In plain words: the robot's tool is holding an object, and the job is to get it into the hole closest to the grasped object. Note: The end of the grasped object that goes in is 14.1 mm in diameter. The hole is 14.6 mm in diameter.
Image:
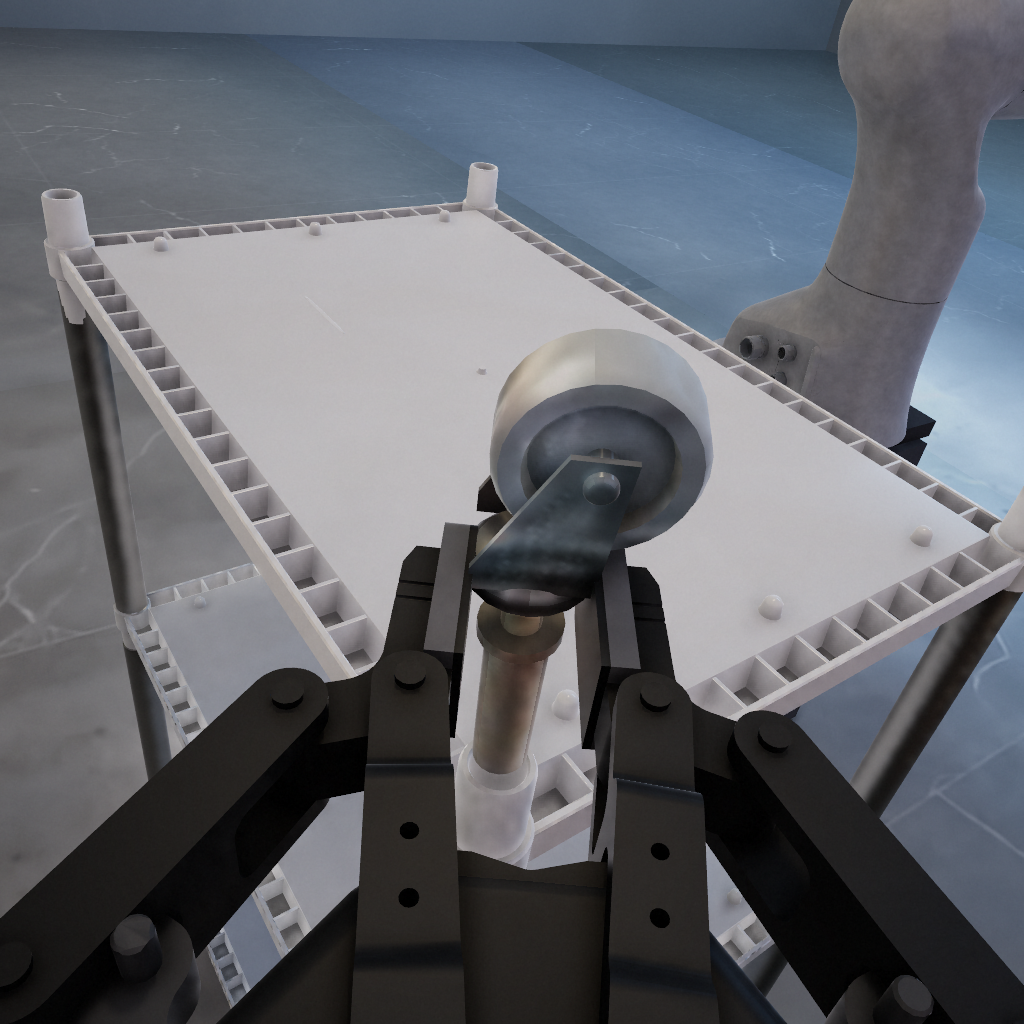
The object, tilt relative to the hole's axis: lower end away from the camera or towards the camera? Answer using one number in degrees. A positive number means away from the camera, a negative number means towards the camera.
5.9
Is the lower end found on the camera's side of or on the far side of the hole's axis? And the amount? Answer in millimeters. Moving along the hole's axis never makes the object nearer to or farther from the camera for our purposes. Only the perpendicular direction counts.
far side, 0.4 mm
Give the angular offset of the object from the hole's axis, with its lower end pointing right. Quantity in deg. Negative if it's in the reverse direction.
-1.1
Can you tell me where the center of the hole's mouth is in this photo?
[498, 763]
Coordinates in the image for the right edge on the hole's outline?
[529, 769]
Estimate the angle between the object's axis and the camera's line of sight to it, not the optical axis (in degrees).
32.4°
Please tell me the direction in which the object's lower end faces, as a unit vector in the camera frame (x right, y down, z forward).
[-0.13, 0.73, 0.67]
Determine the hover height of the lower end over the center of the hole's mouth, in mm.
2.2 mm
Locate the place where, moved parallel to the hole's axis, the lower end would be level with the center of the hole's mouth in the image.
[498, 761]
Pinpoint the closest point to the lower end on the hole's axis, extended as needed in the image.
[499, 757]
